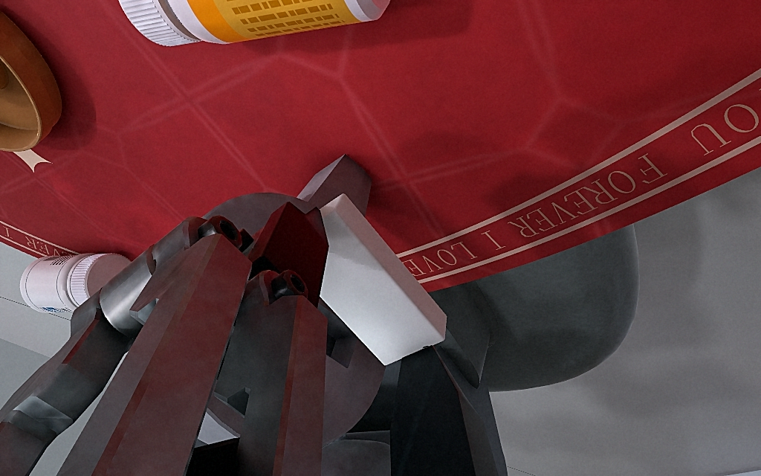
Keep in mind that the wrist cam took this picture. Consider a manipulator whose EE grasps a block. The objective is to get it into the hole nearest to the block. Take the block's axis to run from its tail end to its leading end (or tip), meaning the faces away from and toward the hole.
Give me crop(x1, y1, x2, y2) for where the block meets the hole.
crop(120, 150, 400, 430)
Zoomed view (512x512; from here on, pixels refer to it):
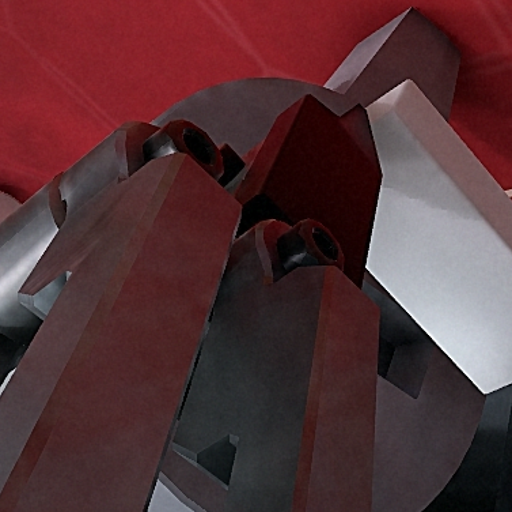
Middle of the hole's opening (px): (325, 294)
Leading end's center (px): (397, 274)
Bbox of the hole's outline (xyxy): [189, 179, 438, 400]
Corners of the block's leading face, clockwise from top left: (307, 145), (494, 351), (484, 397), (282, 181)
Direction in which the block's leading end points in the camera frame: [-0.77, 0.46, 0.44]
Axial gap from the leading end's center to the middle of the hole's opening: 25.0 mm
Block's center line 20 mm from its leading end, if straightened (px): (482, 241)
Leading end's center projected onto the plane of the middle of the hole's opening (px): (311, 307)
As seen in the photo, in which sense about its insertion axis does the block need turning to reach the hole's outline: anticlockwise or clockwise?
anticlockwise
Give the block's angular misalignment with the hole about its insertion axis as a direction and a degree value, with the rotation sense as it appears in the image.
clockwise 11 deg
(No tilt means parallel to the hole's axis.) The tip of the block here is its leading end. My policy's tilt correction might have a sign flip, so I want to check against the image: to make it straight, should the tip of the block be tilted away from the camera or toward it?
The tip should be tilted away from the camera.
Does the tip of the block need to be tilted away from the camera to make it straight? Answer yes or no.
yes
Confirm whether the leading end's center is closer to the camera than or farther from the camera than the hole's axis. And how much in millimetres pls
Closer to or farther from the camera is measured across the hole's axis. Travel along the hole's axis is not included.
Closer, 4.0 mm
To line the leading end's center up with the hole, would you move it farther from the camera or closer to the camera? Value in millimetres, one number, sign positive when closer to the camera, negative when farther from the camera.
-4.0
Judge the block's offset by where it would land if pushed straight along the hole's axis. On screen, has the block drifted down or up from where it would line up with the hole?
Down
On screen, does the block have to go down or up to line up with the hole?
Up
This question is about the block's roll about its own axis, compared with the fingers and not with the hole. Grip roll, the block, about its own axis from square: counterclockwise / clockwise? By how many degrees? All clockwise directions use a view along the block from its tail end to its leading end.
0°
